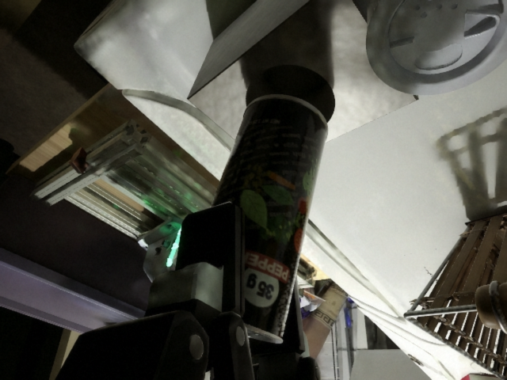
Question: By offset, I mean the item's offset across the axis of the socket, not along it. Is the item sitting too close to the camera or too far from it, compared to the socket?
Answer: Too far

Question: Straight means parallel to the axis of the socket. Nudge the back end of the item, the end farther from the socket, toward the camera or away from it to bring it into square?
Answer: Toward the camera

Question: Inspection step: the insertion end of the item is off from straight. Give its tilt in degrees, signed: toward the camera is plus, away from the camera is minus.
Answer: 9°

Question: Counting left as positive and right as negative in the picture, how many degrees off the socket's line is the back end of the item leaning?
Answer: 5°

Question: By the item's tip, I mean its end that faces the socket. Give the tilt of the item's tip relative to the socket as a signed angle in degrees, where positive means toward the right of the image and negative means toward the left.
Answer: +5°
